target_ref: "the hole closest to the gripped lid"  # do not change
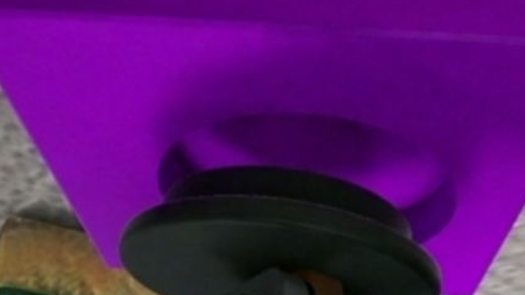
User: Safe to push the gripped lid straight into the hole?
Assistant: Not yet. Tilt the gripped lid's rear end 3° toward the camera, pivoting on its leading end. Shift the gripped lid 3.5 mm right and 8.2 mm away from the camera. Then guide it straight in.
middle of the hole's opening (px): (304, 201)
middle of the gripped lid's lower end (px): (284, 225)
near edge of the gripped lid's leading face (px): (288, 166)
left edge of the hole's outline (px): (158, 185)
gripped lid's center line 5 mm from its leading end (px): (281, 249)
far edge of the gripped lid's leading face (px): (281, 267)
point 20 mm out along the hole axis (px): (296, 289)
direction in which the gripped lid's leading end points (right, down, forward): [0.13, -0.88, 0.46]
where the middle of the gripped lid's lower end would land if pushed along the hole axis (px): (289, 179)
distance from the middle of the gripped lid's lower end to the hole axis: 8.9 mm
